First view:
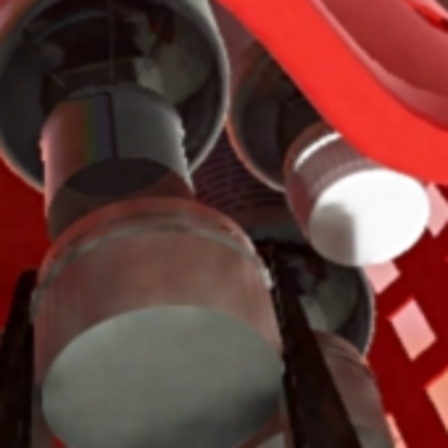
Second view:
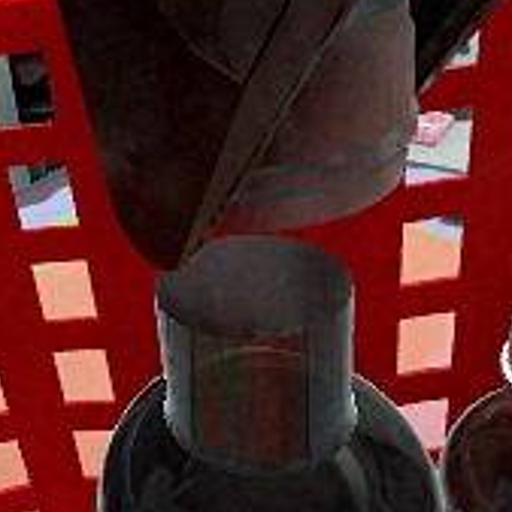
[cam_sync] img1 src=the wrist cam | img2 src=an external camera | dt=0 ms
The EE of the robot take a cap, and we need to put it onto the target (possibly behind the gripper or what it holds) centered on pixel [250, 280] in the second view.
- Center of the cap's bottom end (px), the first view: (148, 280)
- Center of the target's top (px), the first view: (122, 218)
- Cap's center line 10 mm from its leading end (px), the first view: (157, 346)
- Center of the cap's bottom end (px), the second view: (256, 168)
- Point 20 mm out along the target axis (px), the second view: (240, 102)
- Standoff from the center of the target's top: 12.2 mm
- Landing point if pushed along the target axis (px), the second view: (261, 270)
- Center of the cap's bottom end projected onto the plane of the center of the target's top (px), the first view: (139, 213)
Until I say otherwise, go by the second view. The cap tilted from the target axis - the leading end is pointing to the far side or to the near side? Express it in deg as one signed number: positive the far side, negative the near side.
1
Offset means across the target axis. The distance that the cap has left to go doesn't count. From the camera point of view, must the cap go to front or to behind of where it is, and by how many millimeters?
To front, 2.0 mm
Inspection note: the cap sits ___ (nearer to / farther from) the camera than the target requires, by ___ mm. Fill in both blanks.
Farther from, 2.0 mm
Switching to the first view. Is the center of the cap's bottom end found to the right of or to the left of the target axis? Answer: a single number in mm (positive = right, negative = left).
2.3
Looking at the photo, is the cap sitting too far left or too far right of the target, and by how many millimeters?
Too far right, 2.3 mm
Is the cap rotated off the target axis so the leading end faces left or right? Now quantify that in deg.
1 degree right
